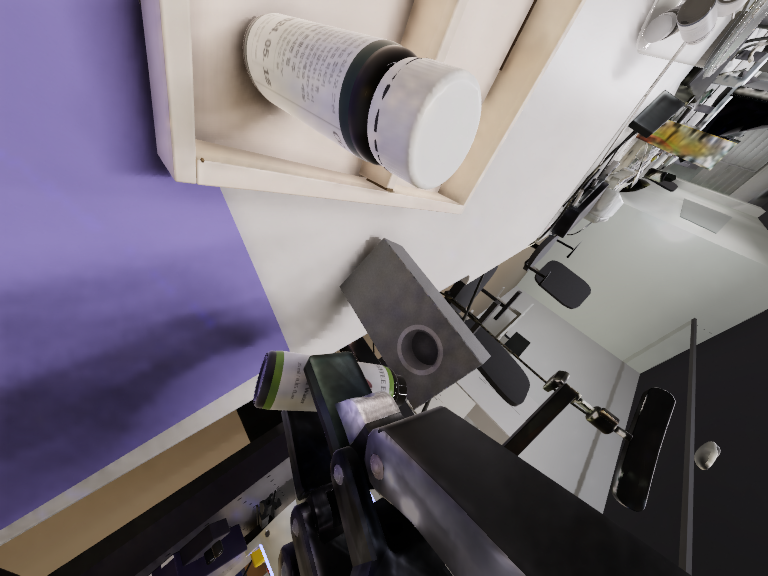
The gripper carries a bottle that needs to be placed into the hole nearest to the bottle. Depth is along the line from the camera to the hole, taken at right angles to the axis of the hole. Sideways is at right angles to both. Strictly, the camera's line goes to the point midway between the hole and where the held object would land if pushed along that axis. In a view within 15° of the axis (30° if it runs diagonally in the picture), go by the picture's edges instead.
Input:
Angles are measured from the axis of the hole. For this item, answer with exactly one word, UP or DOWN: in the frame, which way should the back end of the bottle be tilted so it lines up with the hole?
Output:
DOWN
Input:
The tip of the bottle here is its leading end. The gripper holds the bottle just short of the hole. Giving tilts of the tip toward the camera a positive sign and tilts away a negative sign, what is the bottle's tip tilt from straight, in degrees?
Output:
+19°
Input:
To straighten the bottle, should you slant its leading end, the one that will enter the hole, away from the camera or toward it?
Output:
away
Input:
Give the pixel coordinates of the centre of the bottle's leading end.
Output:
(398, 390)
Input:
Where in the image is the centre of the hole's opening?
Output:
(418, 349)
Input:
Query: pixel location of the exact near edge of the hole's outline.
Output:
(435, 341)
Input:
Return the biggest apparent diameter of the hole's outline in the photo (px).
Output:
42 px
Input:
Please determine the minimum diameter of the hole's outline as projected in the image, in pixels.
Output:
36 px
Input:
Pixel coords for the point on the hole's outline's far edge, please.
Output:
(403, 357)
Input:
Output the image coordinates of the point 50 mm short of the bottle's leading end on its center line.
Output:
(307, 382)
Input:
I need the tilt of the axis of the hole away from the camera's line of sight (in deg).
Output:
26°
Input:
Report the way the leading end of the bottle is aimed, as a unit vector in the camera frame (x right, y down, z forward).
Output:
[0.85, 0.27, 0.46]
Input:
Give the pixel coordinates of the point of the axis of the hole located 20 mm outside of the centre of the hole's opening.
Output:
(404, 354)
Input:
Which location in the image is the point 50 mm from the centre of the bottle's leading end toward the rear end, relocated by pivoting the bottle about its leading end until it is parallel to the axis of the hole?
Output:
(334, 428)
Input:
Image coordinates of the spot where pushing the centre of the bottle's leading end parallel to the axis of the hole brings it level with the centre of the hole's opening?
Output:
(419, 377)
